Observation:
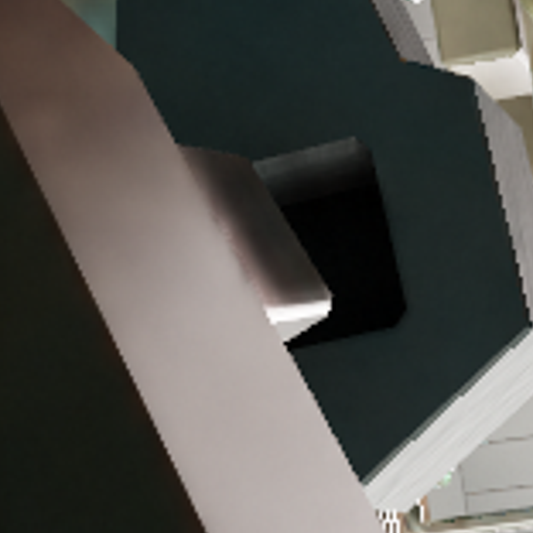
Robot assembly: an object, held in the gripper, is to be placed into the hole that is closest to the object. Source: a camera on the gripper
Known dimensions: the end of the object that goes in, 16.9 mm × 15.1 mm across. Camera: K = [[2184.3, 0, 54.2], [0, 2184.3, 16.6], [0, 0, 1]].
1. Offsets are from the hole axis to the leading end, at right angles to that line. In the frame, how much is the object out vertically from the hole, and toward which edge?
4.6 mm, toward the bottom edge
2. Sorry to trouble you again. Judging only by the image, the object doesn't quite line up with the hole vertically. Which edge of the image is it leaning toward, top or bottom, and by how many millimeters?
Bottom, 4.6 mm
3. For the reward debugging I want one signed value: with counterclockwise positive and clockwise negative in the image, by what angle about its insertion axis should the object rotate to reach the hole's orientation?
-18°
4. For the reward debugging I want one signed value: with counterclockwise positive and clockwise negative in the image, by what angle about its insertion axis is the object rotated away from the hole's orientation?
18°
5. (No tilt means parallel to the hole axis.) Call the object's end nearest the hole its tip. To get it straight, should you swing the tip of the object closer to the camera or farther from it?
closer
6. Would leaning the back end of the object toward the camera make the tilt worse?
Yes
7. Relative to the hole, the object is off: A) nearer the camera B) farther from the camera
B
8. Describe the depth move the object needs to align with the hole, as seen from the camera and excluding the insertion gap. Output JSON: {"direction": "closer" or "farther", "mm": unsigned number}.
{"direction": "closer", "mm": 2.9}
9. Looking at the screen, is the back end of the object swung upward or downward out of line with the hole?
downward
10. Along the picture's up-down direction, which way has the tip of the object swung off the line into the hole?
Upward
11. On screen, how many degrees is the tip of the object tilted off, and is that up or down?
5°, up
